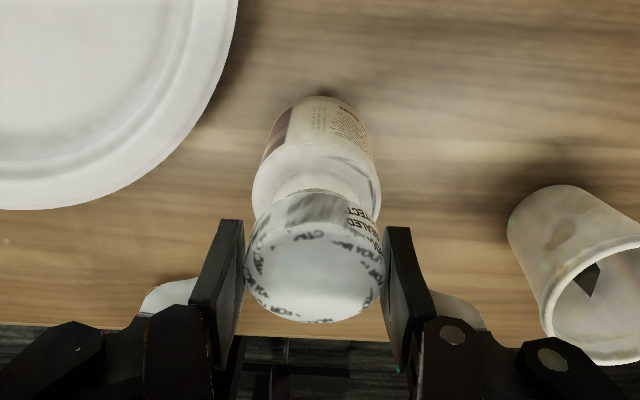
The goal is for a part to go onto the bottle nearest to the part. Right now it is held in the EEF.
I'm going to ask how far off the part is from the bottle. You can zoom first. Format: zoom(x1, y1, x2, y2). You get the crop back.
zoom(220, 160, 420, 360)
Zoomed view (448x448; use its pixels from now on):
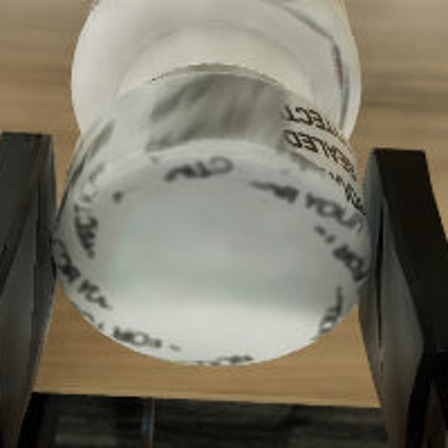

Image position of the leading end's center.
(213, 180)

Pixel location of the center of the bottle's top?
(213, 163)

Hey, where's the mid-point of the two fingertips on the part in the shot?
(213, 192)

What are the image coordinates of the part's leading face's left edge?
(70, 174)

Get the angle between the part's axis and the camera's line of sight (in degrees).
42°

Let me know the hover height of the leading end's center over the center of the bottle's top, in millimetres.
4.1 mm

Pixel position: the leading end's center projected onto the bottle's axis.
(212, 179)

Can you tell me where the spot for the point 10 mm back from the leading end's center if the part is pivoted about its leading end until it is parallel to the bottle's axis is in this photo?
(211, 223)

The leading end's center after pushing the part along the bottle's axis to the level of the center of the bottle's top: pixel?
(214, 164)

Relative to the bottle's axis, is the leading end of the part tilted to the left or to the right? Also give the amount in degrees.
0°

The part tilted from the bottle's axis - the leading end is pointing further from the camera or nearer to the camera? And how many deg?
nearer, 9°

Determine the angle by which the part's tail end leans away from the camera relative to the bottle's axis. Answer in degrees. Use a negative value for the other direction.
+9
